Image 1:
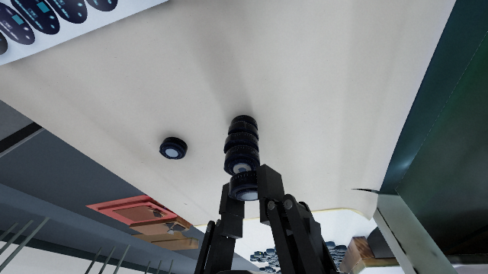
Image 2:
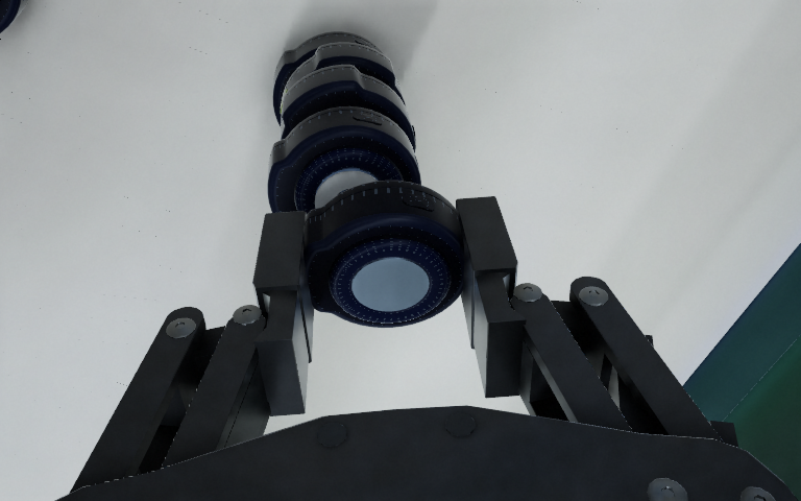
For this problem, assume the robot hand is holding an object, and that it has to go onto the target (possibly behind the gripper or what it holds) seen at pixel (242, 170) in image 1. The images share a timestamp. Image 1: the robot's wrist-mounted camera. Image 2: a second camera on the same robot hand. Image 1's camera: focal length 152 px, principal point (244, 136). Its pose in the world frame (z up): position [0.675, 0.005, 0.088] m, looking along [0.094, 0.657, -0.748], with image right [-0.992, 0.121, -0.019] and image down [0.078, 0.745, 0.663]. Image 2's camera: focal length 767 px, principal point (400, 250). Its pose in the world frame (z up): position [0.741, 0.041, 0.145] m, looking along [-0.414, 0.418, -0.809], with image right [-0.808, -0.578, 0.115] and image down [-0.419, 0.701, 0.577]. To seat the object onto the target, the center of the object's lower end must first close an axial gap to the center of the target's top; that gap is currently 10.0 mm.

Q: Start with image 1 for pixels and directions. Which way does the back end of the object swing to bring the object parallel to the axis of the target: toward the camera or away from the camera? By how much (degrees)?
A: 8.4 degrees toward
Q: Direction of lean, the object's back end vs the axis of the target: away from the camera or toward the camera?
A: away
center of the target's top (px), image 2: (350, 203)
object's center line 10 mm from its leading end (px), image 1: (250, 193)
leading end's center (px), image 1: (249, 180)
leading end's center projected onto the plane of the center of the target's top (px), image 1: (248, 168)
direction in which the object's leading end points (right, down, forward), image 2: [-0.07, -0.70, 0.71]
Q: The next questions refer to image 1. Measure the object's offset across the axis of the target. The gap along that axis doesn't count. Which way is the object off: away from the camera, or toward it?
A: toward
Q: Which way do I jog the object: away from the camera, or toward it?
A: away
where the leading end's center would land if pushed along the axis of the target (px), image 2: (377, 210)
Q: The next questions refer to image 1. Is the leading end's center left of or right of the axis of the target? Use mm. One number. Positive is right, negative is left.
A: 5.3
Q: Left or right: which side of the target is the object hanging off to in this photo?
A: right
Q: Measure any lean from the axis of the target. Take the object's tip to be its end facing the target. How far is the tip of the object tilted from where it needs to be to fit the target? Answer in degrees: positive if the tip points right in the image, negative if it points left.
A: -4.2°
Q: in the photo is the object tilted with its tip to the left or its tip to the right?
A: left
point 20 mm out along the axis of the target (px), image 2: (357, 263)
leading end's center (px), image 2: (382, 239)
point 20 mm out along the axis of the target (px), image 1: (241, 194)
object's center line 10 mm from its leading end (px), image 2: (384, 277)
